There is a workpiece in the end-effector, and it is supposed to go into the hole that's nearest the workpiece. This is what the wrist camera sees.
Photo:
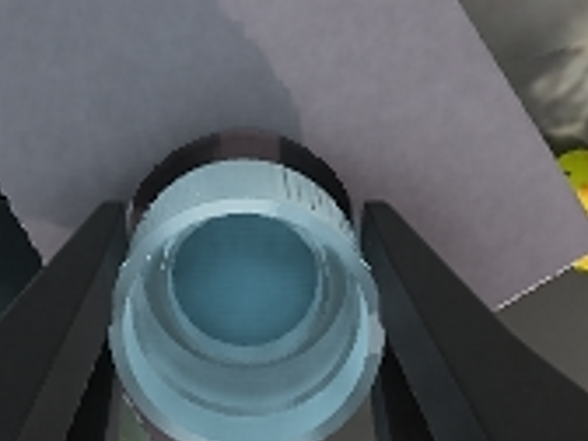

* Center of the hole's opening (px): (241, 250)
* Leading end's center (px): (244, 266)
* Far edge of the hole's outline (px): (246, 371)
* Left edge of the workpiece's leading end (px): (132, 268)
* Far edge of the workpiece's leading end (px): (248, 372)
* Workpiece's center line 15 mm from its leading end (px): (245, 326)
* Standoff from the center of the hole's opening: 5.4 mm
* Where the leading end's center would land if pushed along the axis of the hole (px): (243, 251)
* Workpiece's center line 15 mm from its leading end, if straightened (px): (246, 314)
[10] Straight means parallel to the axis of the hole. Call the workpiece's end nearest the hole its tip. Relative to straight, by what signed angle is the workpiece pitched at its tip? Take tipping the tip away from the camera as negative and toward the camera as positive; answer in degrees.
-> +5.6°
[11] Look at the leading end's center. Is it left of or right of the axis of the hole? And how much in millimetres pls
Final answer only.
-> Right, 0.3 mm
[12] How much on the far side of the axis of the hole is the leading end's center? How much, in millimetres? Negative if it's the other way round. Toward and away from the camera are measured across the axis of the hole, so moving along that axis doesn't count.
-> 0.2
